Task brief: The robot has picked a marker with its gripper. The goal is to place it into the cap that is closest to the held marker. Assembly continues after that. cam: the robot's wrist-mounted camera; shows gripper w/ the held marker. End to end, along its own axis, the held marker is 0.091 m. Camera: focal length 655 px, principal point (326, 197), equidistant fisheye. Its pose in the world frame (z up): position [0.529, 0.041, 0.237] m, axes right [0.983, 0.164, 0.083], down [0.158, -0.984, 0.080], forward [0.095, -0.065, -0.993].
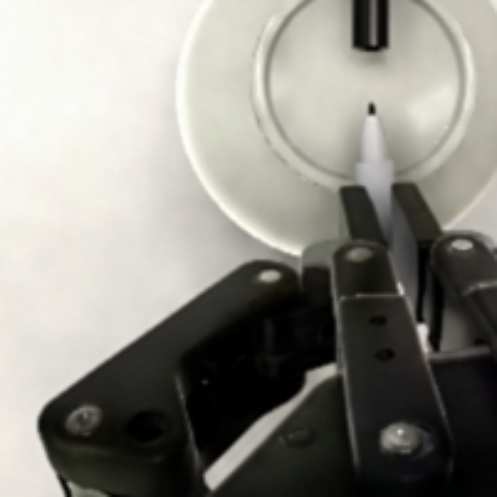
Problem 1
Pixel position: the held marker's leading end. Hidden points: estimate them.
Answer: (371, 100)
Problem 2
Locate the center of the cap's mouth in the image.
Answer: (370, 49)
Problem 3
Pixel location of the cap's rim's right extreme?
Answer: (384, 49)
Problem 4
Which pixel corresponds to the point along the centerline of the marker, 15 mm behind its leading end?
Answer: (374, 157)
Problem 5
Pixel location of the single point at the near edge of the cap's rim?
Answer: (370, 47)
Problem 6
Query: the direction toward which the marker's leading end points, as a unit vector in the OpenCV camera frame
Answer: [-0.06, -0.99, -0.14]
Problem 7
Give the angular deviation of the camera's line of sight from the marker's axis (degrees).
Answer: 90°
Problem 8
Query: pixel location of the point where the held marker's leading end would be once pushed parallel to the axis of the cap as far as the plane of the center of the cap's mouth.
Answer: (371, 47)
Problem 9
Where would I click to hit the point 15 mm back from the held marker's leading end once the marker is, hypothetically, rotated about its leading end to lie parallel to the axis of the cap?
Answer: (370, 157)
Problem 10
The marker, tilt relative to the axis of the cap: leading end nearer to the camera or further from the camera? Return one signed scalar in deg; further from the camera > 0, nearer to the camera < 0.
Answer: -4
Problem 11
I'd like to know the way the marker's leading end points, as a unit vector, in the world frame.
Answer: [-0.23, 0.97, 0.06]
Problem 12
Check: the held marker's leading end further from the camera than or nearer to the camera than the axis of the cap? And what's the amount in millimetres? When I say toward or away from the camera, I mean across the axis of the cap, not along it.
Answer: Hard to tell from this view: probably between 9.0 mm nearer and 11.0 mm further. A closer look or another angle would help.
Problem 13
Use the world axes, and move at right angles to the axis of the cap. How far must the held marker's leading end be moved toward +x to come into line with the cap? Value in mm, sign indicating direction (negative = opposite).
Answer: 0.2
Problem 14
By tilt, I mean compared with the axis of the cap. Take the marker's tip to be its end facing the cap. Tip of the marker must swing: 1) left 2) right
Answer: 2
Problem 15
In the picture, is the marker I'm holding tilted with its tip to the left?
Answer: Yes
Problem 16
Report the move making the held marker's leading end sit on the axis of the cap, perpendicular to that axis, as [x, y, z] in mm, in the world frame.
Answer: [0.2, 0.0, -3.0]
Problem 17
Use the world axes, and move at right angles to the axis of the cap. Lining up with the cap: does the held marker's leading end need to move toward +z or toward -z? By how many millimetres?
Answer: Can't tell exactly from this view: probably between 6.0 mm -z and 8.0 mm +z. I'd look again from closer, or from another side.
